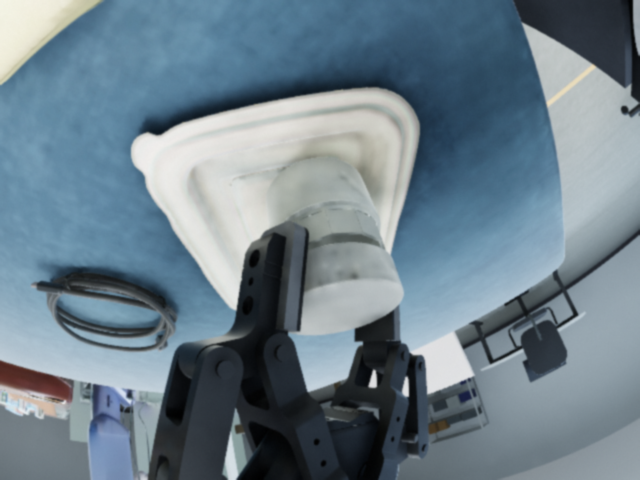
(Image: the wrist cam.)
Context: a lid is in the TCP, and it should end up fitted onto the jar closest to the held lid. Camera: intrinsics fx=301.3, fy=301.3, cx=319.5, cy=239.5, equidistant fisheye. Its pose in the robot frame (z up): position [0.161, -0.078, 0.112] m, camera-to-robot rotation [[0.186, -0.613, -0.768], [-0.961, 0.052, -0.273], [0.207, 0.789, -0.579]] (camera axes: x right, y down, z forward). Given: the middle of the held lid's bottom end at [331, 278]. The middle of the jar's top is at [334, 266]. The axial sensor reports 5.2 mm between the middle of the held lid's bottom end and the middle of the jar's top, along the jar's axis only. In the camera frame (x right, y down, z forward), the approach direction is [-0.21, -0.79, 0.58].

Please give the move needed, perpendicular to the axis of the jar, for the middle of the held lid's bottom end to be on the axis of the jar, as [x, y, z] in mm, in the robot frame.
[1.2, -2.2, 0.0]

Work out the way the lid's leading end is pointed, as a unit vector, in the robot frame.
[0.02, -0.03, -1.00]

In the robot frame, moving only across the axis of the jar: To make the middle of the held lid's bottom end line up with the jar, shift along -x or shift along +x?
+x

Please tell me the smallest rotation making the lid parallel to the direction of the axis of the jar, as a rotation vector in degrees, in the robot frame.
[2, 1, 0]

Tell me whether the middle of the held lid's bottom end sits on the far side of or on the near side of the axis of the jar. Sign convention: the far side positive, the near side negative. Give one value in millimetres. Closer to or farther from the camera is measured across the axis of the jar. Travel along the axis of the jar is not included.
0.4

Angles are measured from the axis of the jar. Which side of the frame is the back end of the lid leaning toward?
Left

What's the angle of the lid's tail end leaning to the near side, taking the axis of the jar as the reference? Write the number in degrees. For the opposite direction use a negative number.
-1

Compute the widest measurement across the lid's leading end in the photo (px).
127

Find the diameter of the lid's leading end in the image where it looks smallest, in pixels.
59

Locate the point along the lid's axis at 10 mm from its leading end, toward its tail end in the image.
[336, 299]

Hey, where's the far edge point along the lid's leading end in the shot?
[338, 301]

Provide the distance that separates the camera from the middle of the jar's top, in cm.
13.0 cm

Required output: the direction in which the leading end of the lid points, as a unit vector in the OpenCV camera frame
[-0.18, -0.80, 0.57]

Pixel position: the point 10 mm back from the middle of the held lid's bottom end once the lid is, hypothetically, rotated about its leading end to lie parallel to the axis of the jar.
[337, 299]

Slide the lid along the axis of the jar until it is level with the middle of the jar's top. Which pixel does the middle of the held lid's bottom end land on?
[329, 268]
